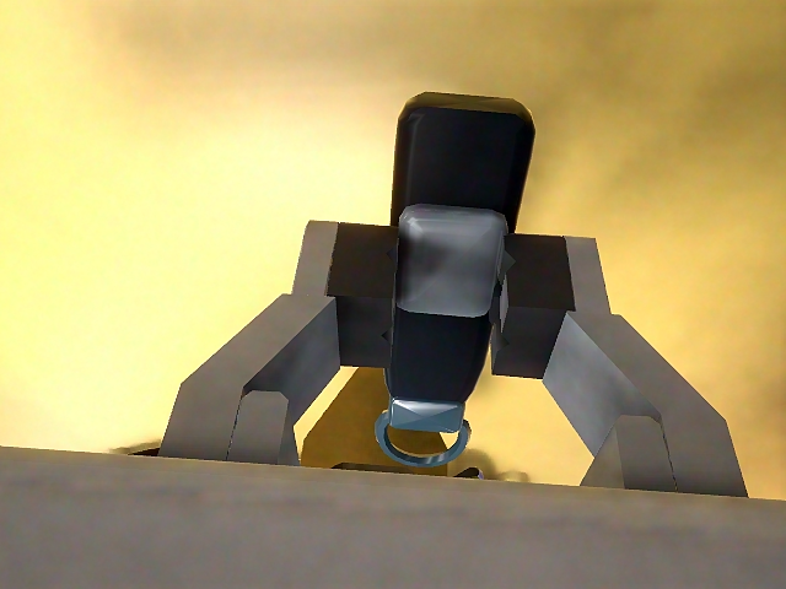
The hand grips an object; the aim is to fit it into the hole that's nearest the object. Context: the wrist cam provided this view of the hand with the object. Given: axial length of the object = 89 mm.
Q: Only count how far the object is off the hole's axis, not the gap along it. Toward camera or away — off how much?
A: 1.3 mm away from the camera.
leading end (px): (418, 464)
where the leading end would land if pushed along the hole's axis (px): (416, 478)
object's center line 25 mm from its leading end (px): (427, 395)
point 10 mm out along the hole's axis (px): (373, 455)
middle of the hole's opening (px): (372, 479)
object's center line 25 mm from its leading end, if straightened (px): (426, 396)
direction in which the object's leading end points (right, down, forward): [-0.05, 0.74, 0.67]

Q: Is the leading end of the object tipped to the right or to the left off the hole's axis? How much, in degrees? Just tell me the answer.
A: 0°
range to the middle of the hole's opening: 16.3 cm
